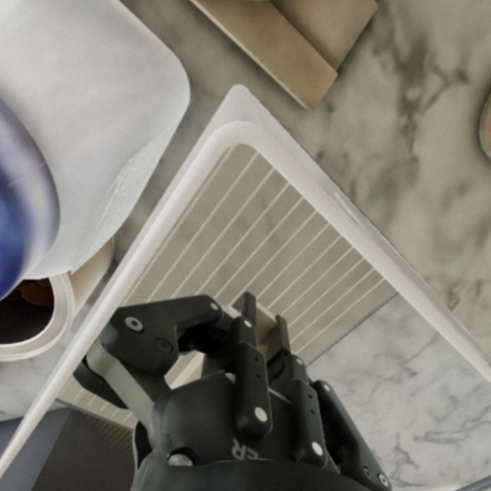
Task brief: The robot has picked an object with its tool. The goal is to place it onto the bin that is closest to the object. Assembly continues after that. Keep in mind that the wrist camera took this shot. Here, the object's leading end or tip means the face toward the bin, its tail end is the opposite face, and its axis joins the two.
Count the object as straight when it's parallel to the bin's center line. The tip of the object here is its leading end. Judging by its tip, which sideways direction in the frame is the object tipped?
Left

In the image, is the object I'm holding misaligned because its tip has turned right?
No

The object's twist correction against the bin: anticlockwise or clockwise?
The twist correction is anticlockwise.

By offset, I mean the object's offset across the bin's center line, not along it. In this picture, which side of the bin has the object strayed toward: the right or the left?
It has strayed toward the right.

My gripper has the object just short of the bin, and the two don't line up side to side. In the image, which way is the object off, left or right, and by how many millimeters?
Right, 5.5 mm

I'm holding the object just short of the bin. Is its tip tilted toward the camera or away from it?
Away from the camera.
